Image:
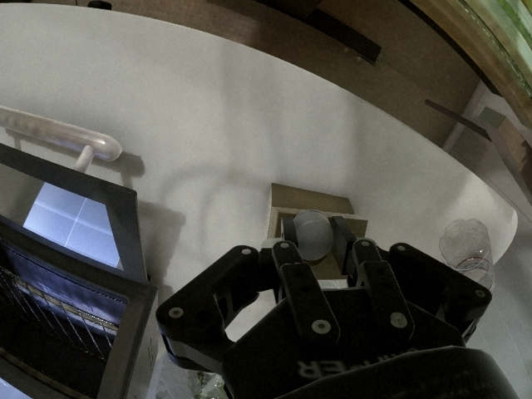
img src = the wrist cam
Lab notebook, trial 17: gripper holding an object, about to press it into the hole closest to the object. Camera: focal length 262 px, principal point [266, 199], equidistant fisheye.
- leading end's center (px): [310, 229]
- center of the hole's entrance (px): [313, 247]
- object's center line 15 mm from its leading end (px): [313, 239]
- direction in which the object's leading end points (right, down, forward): [0.02, -0.32, 0.95]
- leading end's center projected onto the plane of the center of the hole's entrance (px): [305, 226]

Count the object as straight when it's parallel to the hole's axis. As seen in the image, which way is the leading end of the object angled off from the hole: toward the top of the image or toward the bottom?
top

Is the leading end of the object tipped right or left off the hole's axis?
right

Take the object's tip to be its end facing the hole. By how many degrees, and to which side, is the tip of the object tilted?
13° to the right

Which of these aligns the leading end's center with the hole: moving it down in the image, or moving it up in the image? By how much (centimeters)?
down, 1.63 cm

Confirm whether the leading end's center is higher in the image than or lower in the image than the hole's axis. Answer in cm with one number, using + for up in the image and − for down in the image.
+1.63
